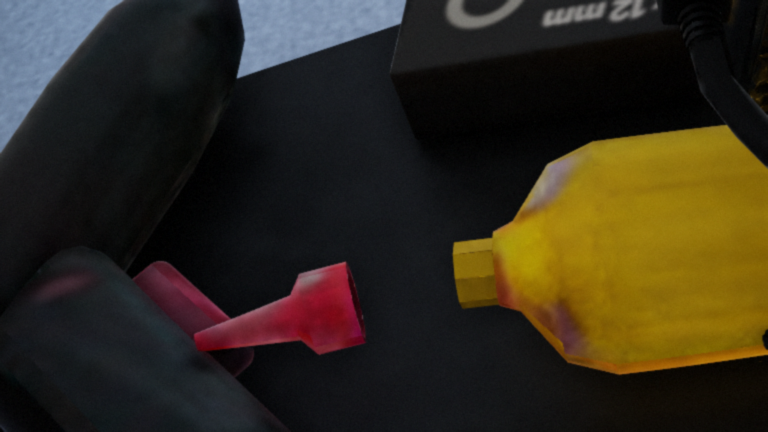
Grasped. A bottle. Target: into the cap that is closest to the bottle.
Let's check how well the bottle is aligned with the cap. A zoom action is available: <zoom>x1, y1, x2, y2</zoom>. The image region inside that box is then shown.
<zoom>250, 32, 650, 432</zoom>
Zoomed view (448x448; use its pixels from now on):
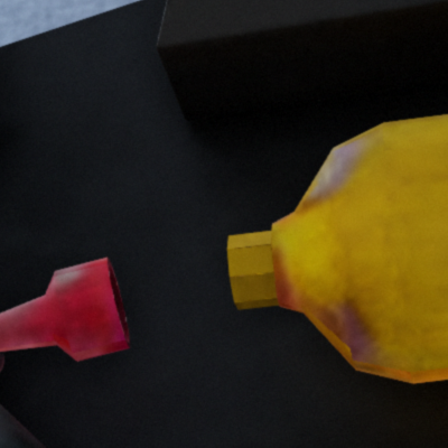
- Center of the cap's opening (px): x=117, y=303
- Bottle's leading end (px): x=233, y=272
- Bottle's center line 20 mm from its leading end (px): x=330, y=261
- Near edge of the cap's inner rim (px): x=114, y=303
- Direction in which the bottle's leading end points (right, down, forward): [-0.98, 0.12, 0.15]
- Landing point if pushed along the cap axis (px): x=116, y=299

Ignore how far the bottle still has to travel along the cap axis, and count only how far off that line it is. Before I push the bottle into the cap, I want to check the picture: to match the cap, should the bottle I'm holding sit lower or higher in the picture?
lower

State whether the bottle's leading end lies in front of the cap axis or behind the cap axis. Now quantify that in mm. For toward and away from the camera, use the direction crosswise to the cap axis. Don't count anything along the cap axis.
Can't tell exactly from this view: probably between 9.0 mm in front and 3.0 mm behind. I'd look again from closer, or from another side.

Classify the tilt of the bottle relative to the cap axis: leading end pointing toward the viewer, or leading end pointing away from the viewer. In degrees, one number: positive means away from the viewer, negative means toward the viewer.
+5

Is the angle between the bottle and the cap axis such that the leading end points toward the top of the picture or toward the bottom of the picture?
Up
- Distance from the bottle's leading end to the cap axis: 2.0 mm
